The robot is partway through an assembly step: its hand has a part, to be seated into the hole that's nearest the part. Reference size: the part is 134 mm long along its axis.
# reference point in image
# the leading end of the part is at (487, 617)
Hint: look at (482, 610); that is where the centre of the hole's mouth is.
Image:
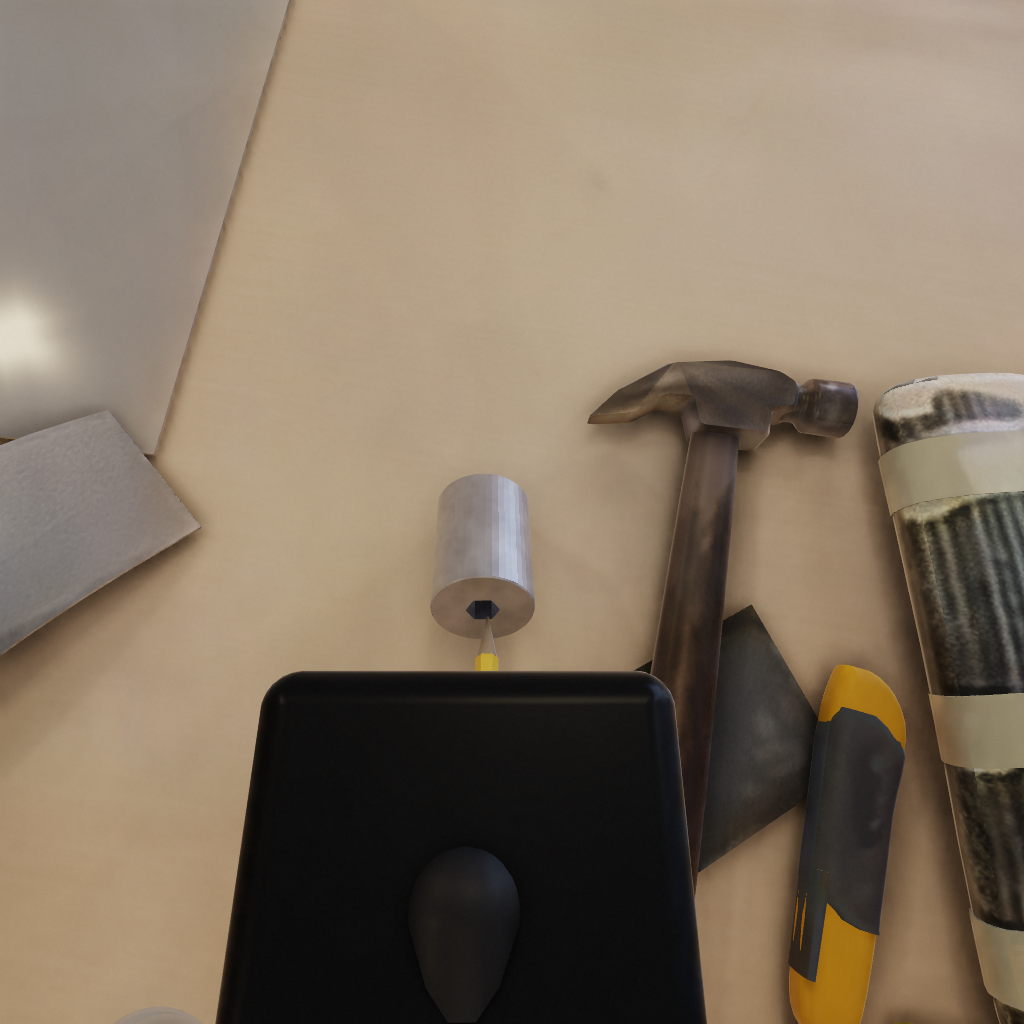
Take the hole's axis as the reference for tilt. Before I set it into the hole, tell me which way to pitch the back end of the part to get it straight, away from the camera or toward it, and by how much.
Toward the camera by 5°
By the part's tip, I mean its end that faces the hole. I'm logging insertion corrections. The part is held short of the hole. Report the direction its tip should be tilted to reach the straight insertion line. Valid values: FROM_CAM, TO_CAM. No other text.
FROM_CAM
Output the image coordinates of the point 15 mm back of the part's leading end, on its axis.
(486, 655)
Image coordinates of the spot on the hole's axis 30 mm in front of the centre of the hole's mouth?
(482, 684)
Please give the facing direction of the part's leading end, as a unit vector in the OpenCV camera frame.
[-0.01, -0.77, 0.64]
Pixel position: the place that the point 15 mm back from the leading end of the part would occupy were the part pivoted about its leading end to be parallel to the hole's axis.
(487, 653)
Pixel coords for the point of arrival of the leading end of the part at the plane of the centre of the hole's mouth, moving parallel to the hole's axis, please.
(487, 609)
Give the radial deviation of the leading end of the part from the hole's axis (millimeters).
1.7 mm
